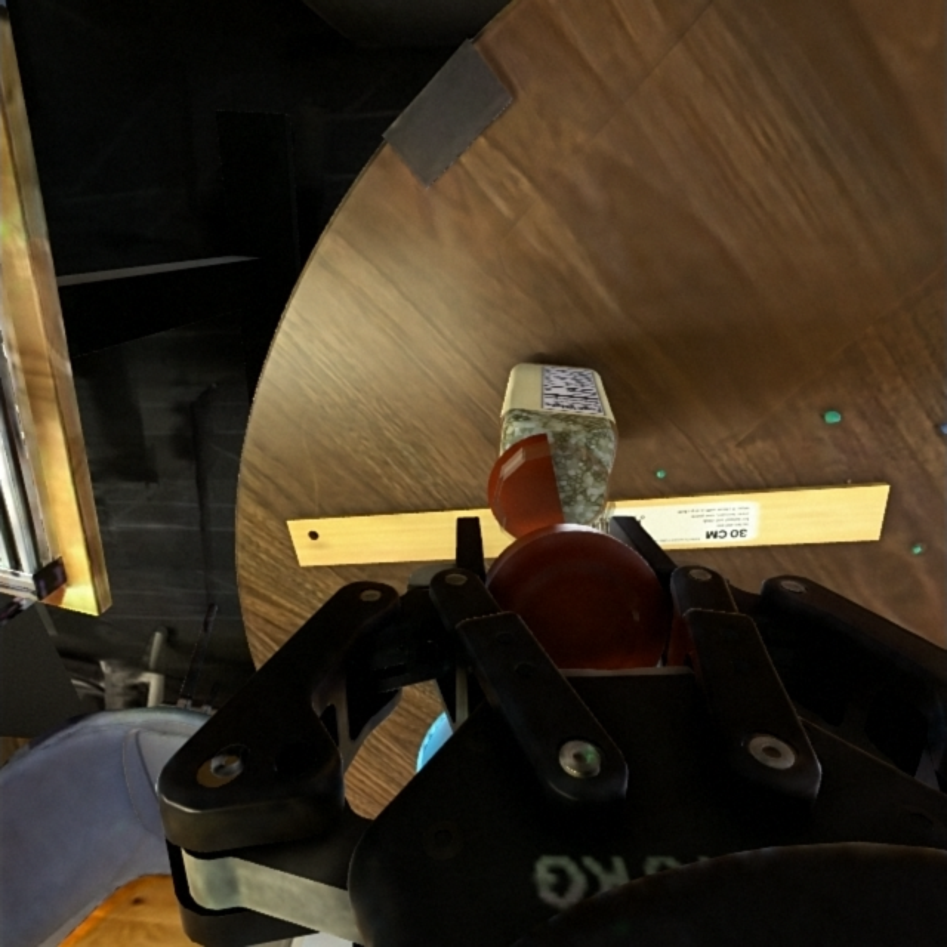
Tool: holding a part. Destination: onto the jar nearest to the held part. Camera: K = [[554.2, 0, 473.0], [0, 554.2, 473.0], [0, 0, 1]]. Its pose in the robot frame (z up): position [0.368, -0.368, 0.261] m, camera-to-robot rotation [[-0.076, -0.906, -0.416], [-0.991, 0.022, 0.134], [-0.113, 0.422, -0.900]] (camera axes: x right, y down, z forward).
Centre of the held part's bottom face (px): (564, 610)
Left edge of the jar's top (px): (493, 508)
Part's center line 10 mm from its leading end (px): (573, 623)
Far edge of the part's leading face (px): (574, 696)
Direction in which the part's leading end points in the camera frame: [-0.04, -0.06, 1.00]
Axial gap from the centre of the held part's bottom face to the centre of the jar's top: 43 mm
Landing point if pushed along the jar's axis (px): (559, 524)
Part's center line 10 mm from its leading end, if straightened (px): (566, 638)

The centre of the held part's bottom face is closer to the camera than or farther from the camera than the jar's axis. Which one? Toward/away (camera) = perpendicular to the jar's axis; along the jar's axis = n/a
Farther

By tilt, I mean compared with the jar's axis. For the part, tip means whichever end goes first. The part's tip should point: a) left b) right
b

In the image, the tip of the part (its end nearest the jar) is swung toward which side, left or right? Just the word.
left

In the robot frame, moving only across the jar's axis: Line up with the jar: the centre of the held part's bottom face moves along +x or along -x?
+x

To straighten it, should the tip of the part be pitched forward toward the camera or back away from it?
The tip should be pitched forward toward the camera.

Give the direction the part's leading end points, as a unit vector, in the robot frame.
[-0.36, 0.17, -0.92]

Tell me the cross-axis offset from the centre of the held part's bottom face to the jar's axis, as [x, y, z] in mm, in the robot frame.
[6.7, 1.9, 0.0]
